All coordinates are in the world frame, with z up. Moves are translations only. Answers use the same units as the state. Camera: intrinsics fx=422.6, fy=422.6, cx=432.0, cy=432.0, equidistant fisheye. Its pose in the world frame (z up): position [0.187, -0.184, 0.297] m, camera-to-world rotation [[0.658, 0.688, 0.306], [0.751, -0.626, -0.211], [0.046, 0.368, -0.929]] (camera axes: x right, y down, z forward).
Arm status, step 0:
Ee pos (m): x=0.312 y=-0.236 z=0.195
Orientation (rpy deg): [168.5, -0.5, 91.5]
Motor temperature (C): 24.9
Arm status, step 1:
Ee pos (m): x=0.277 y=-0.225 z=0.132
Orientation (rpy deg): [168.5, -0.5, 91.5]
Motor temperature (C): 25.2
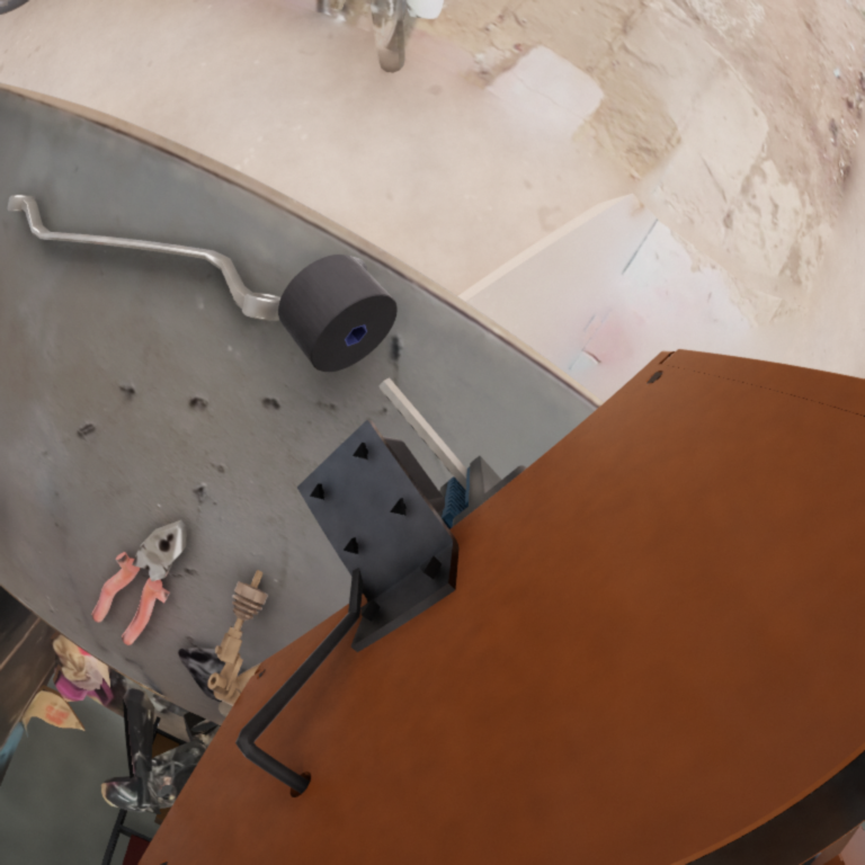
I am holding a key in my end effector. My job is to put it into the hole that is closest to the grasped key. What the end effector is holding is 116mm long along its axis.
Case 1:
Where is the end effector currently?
x=0.277 y=-0.225 z=0.132
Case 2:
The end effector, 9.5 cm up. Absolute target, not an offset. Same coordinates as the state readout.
x=0.277 y=-0.225 z=0.227
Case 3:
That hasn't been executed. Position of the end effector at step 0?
x=0.312 y=-0.236 z=0.195
